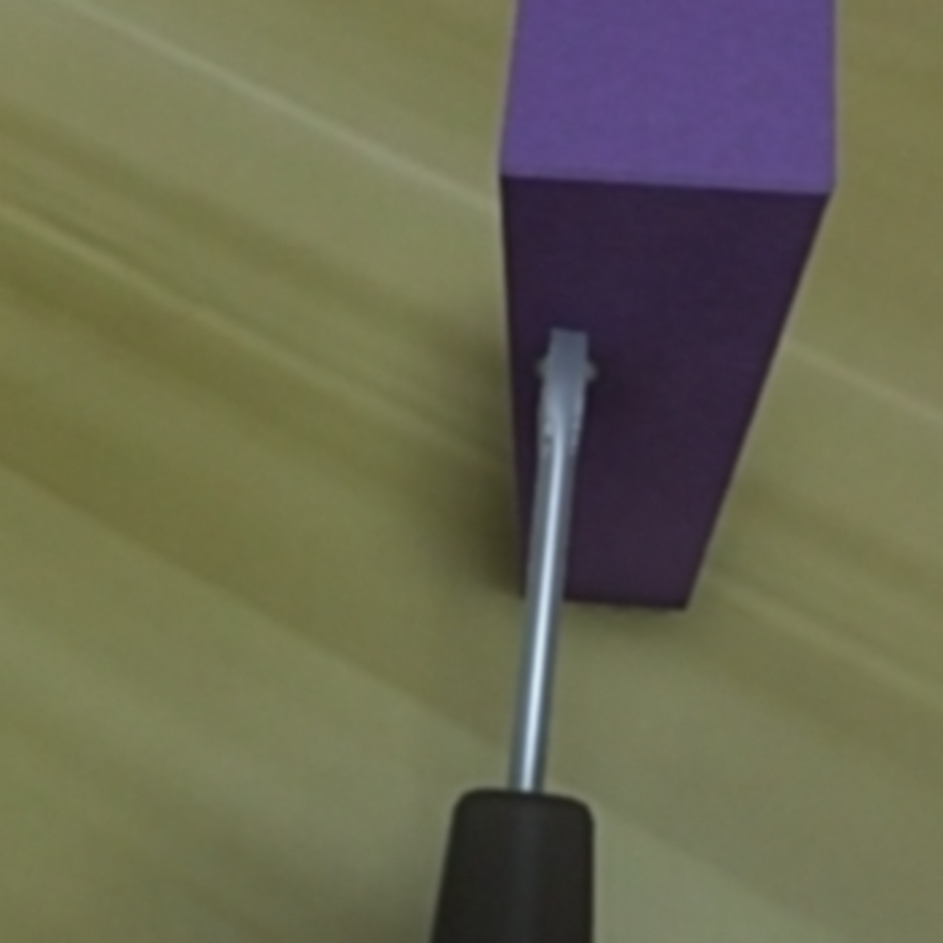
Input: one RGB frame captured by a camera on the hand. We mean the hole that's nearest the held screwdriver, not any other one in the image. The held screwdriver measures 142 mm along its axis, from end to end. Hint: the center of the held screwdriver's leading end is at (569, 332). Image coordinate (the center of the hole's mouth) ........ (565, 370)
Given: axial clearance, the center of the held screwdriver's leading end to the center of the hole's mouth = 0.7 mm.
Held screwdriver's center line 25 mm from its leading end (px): (545, 577)
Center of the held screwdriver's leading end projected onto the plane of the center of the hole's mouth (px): (569, 327)
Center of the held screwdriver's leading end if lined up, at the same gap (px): (565, 375)
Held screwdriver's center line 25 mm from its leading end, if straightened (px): (548, 564)

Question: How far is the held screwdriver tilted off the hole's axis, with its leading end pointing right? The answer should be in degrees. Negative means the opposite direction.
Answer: 0

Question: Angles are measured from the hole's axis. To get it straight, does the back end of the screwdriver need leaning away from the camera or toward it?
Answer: Toward the camera

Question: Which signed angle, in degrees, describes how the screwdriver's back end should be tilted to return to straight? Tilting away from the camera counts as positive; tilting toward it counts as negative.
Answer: -8°

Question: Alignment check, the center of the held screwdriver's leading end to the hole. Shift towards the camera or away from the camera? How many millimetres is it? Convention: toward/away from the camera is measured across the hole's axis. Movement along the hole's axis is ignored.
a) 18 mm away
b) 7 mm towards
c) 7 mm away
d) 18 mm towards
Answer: c
